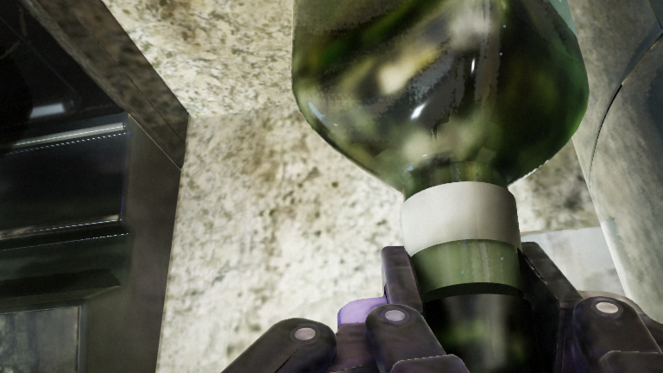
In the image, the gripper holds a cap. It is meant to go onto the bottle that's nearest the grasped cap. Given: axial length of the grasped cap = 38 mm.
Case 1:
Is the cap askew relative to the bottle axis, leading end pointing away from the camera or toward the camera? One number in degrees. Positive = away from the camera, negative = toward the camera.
-2

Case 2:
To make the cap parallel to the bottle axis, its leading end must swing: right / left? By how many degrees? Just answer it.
0 deg
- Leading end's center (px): x=469, y=311
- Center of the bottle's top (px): x=468, y=301
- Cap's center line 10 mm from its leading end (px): x=474, y=351
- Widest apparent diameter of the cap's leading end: 123 px
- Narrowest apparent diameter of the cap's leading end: 31 px
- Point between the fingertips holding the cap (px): x=457, y=273
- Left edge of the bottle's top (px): x=414, y=305
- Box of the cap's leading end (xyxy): [408, 294, 531, 326]
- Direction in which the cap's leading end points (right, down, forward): [-0.02, -0.89, 0.45]
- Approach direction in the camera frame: [-0.01, -0.87, 0.49]
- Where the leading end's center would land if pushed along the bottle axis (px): x=467, y=301
